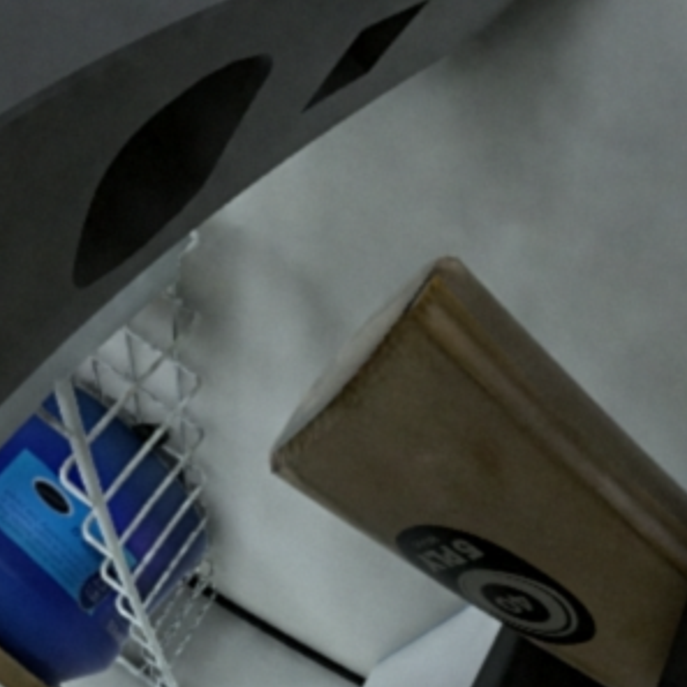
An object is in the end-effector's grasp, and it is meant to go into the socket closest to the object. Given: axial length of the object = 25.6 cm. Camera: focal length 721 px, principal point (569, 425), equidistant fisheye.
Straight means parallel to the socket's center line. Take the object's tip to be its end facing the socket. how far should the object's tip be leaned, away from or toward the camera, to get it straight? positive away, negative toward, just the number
+2°
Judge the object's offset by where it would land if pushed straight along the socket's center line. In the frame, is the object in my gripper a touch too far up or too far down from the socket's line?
down
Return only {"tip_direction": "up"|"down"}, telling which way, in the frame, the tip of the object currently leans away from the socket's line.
{"tip_direction": "down"}
